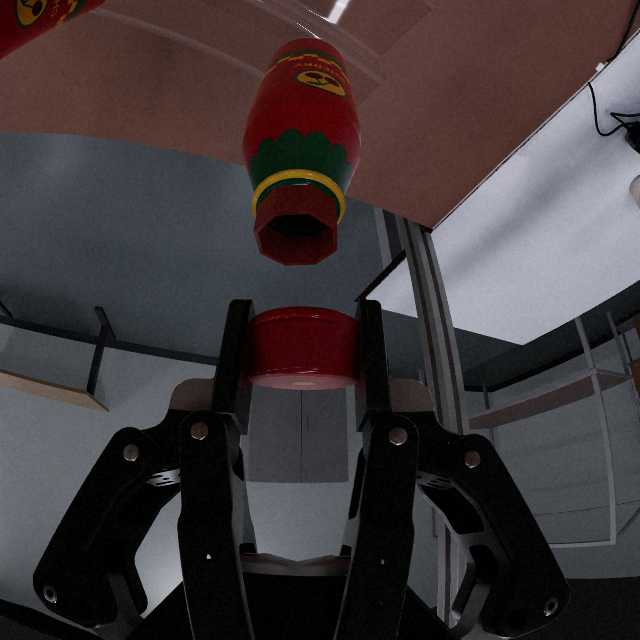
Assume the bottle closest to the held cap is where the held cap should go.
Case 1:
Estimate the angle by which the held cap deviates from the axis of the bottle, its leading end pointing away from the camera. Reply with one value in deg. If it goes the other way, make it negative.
-8
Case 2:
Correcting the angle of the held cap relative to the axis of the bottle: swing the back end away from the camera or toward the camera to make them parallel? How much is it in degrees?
toward, 8 deg
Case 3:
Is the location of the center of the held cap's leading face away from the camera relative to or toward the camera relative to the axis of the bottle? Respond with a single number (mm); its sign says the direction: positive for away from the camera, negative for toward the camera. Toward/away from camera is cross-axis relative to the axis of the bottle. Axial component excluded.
8.3
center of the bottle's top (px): x=296, y=240
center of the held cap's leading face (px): x=304, y=325
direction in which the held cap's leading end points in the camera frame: [0.00, -0.94, 0.33]
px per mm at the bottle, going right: 2.9
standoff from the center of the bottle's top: 28.7 mm
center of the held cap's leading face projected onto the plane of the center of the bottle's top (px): x=305, y=255
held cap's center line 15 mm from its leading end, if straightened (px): x=304, y=369
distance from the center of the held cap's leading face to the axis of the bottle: 9.0 mm
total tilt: 8 deg
